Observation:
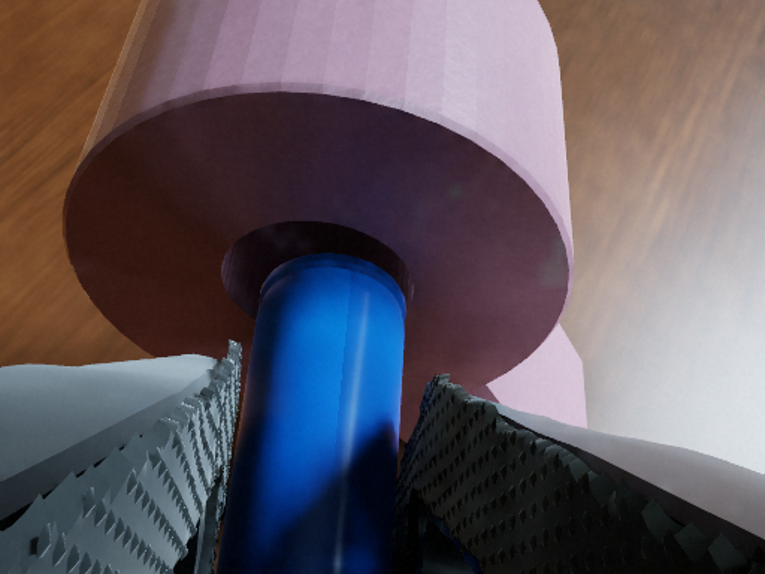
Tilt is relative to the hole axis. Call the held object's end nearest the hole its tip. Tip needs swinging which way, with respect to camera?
Toward the camera.
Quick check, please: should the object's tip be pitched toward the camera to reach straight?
Yes
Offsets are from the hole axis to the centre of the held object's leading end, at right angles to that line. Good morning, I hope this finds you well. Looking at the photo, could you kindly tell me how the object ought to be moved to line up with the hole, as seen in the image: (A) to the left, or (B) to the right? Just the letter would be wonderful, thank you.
A
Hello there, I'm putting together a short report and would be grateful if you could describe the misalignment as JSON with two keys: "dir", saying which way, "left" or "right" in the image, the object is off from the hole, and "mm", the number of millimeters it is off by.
{"dir": "right", "mm": 1.8}
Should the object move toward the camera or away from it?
toward
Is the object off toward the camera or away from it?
away
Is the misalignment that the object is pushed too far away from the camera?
Yes
